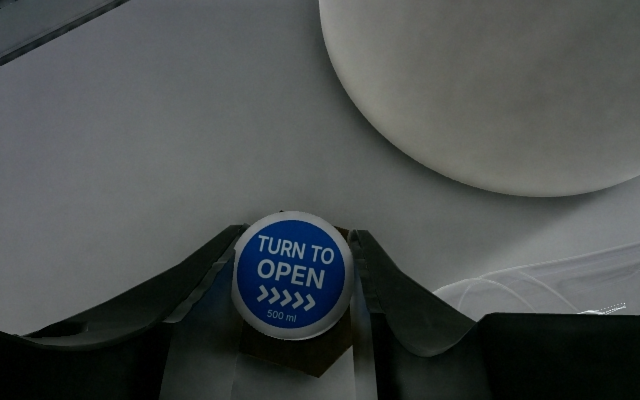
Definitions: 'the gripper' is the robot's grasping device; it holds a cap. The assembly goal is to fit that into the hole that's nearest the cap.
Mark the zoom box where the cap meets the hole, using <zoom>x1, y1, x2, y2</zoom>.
<zoom>180, 170, 410, 400</zoom>
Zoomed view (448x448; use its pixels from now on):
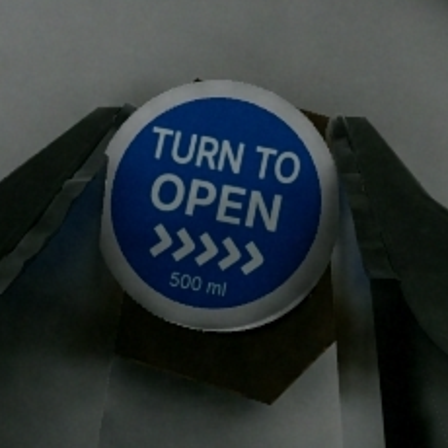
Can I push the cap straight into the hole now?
Yes. It's lined up and straight, so slide it straight in.
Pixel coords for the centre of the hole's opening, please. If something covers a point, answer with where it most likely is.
(232, 234)
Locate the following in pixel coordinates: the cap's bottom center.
(225, 215)
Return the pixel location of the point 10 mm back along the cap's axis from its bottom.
(220, 207)
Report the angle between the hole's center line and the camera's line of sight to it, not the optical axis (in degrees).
6
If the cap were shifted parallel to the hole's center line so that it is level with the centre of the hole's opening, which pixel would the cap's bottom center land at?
(232, 237)
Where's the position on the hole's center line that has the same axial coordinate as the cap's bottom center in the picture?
(225, 212)
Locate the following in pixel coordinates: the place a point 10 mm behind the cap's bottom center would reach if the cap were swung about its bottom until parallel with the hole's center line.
(223, 206)
